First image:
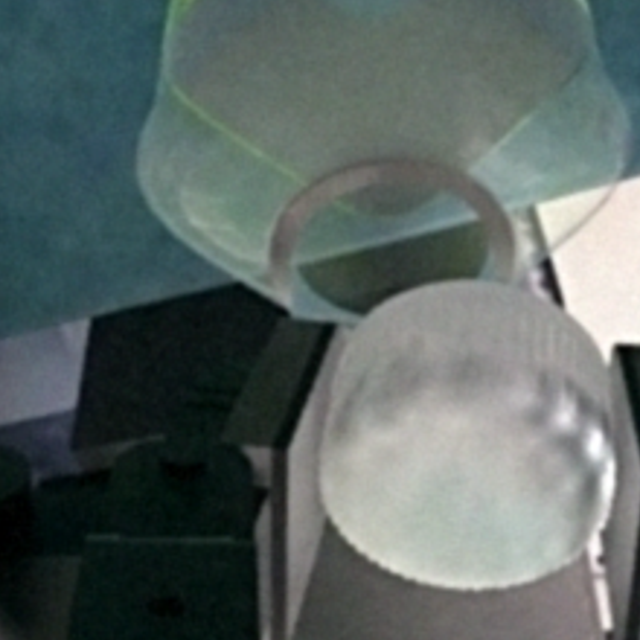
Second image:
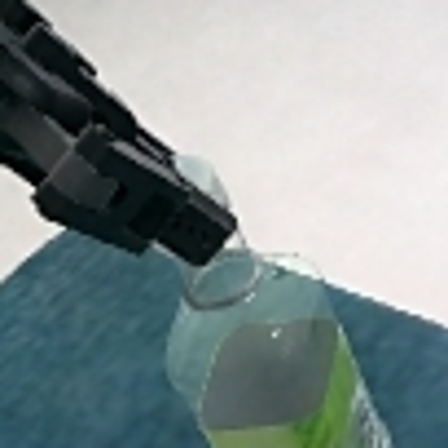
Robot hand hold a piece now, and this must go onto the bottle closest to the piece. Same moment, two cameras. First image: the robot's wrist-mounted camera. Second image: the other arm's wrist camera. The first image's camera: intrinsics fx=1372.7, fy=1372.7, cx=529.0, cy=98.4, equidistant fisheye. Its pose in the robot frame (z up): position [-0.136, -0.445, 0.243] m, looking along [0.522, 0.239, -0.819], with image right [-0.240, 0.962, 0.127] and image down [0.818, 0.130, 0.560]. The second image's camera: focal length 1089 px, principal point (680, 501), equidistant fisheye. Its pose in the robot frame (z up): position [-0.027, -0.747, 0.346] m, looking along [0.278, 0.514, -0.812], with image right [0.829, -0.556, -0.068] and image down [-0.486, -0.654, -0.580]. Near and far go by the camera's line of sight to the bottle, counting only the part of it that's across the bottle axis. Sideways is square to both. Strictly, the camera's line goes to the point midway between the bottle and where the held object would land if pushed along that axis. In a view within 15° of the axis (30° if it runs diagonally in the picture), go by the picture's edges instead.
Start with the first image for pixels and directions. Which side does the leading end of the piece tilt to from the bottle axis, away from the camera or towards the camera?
away
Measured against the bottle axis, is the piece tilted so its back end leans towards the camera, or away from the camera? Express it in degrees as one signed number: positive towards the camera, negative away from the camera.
8
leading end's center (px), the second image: (190, 219)
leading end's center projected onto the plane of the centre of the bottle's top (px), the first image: (455, 260)
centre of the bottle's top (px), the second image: (222, 277)
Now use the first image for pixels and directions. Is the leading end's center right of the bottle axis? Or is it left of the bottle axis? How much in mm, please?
8 mm right
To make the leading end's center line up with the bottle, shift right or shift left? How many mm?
8 mm left
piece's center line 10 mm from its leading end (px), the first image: (468, 448)
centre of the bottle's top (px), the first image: (392, 262)
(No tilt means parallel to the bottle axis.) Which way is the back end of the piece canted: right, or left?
It's canted left.
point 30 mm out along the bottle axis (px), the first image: (406, 436)
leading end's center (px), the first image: (473, 391)
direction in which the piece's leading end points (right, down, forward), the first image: [0.02, -0.45, 0.89]
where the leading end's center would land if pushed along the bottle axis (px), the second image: (213, 267)
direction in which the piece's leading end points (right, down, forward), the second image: [0.05, 0.41, 0.91]
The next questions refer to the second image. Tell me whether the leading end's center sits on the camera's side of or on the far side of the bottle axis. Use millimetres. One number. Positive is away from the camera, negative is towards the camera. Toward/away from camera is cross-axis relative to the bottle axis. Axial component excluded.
8
